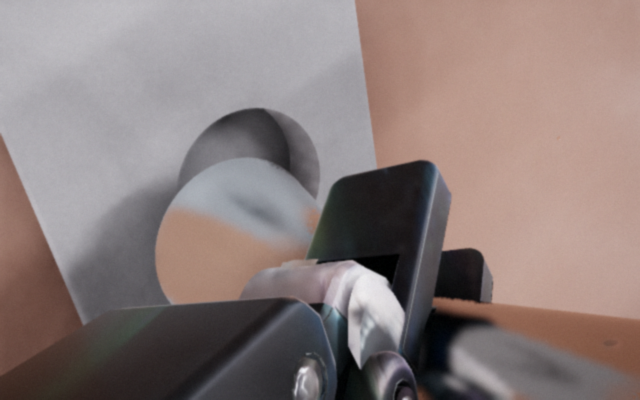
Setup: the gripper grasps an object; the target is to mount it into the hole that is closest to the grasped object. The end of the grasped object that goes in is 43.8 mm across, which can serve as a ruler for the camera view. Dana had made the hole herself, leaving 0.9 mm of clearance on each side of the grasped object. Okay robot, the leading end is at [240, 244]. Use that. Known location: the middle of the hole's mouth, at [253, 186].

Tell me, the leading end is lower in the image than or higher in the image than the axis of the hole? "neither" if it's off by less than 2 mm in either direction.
lower
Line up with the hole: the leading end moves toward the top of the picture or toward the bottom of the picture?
up
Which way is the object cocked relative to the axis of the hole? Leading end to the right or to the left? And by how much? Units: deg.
left, 3 deg
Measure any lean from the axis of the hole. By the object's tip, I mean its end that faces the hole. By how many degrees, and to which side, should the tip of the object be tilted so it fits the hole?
3° to the right
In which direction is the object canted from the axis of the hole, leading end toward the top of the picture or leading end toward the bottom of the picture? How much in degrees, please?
down, 4 deg
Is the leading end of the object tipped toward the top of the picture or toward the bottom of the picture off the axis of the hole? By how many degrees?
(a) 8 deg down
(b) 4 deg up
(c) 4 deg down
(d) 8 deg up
c
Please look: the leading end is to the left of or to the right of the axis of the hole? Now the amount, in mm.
left, 15 mm
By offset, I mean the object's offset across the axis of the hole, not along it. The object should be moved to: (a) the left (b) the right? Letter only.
b
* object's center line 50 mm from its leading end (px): [369, 320]
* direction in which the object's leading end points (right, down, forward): [-0.57, -0.21, 0.79]
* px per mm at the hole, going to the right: 3.2
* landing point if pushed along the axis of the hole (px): [207, 216]
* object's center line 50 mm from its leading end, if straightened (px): [357, 340]
